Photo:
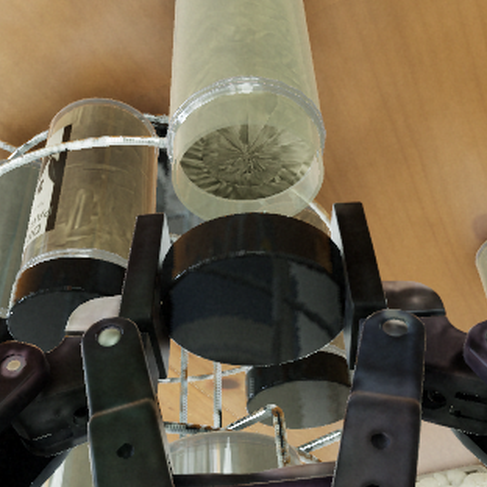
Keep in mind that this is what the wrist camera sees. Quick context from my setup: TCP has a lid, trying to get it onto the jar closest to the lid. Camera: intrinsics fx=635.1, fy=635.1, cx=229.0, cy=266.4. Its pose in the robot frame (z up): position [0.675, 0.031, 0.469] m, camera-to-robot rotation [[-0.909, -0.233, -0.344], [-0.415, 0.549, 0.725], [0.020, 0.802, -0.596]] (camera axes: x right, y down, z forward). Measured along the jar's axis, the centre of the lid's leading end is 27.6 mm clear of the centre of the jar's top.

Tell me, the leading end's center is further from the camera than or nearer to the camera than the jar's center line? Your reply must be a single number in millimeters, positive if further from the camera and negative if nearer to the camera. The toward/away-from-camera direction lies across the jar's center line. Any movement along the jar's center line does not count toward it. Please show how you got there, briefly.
Leading end at (252, 276), jar at (247, 179)
Gap along the axis ≈ 27.6 mm
Pushed straight on, it lands at (248, 194)
Its miss has a component of 15.1 px further from the camera
Scale that way ≈ 2.59 px/mm
Offset = 15.1 / 2.59 = 5.8 mm
Answer: 5.8
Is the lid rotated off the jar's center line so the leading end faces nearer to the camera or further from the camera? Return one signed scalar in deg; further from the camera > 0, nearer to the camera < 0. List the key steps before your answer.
If it were straight, the lid would be seen about 54° from end-on
It's seen about 51° from end-on
Its rear end leans 54 - 51 = 3° nearer to the camera, so its leading end points further from the camera
Answer: 3
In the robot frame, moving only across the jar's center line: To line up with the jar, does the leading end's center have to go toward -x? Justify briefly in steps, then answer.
Move to the right ≈ 0.0 mm, along [-0.88, -0.47, 0.00]
Move further from the camera ≈ -5.8 mm, along [-0.47, 0.88, 0.00]
x: 0.0 × -0.88 + -5.8 × -0.47 = 2.7 mm
Answer: no
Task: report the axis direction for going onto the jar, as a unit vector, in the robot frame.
[0.00, 0.00, -1.00]
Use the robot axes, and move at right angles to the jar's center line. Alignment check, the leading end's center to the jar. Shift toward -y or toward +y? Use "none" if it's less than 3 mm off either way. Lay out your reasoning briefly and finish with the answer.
Move to the right ≈ 0.0 mm, along [-0.88, -0.47, 0.00]
Move further from the camera ≈ -5.8 mm, along [-0.47, 0.88, 0.00]
y: 0.0 × -0.47 + -5.8 × 0.88 = -5.1 mm
Answer: -y
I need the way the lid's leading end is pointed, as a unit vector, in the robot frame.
[-0.05, 0.05, -1.00]
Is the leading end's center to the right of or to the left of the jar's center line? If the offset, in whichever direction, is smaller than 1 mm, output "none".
none
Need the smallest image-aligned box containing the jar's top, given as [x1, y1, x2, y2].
[171, 119, 324, 228]
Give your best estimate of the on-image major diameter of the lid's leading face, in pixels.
184
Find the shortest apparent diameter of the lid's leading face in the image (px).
117
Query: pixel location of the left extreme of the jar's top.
(171, 183)
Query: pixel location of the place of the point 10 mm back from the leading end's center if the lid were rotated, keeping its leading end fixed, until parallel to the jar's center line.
(254, 310)
